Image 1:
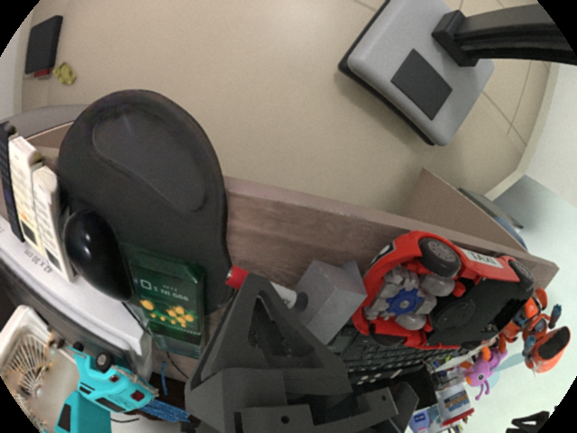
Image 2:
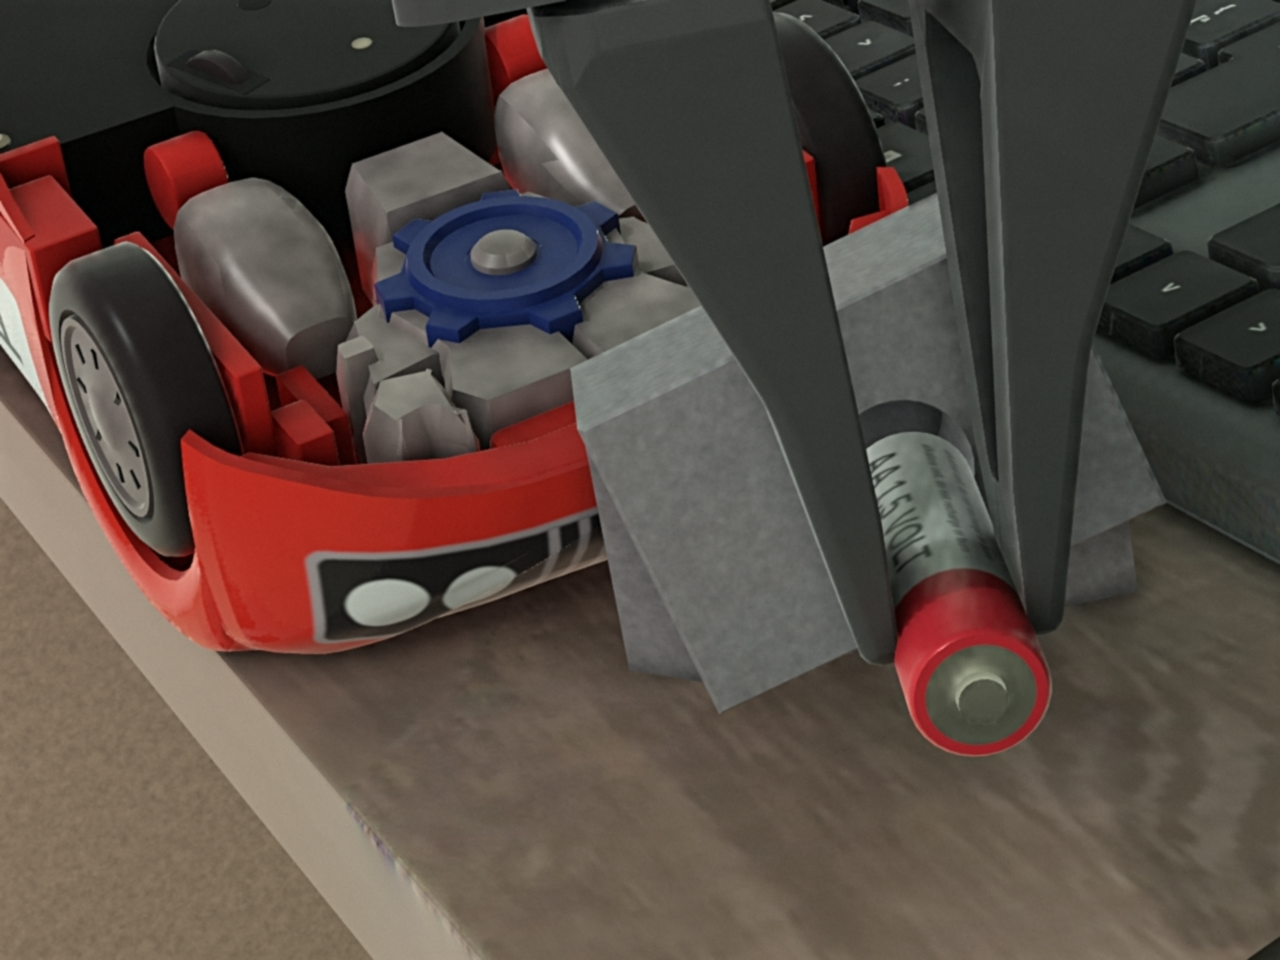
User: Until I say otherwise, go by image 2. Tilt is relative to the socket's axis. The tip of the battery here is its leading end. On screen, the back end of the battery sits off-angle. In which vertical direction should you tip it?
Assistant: Up
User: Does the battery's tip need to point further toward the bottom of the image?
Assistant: Yes
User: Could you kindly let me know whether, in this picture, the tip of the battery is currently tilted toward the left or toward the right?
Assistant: The tip is tilted toward the left.
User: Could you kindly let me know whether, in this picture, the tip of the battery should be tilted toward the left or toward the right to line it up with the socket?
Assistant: The tip should be tilted toward the right.
